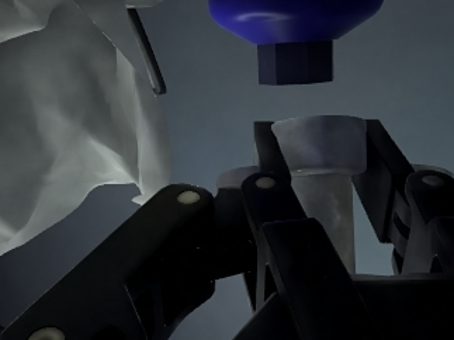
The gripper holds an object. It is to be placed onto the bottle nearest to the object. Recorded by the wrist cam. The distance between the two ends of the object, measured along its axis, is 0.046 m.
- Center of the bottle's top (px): [296, 81]
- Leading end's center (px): [317, 124]
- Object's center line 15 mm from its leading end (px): [319, 173]
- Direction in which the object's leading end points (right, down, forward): [-0.02, -0.99, 0.12]
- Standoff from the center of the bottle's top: 13.1 mm
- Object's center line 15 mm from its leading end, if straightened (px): [318, 171]
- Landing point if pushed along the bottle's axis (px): [316, 80]
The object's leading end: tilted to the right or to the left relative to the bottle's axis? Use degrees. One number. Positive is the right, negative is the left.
-1
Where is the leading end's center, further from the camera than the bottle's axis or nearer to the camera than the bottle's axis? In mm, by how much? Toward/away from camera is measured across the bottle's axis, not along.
Hard to tell from this view: somewhere between 13.0 mm nearer and 10.0 mm further. I'd look again from closer, or from another side.
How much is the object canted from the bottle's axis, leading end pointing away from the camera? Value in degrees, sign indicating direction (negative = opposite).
19
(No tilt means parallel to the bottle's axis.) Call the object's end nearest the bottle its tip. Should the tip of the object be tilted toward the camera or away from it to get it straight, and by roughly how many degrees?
Toward the camera, 19°
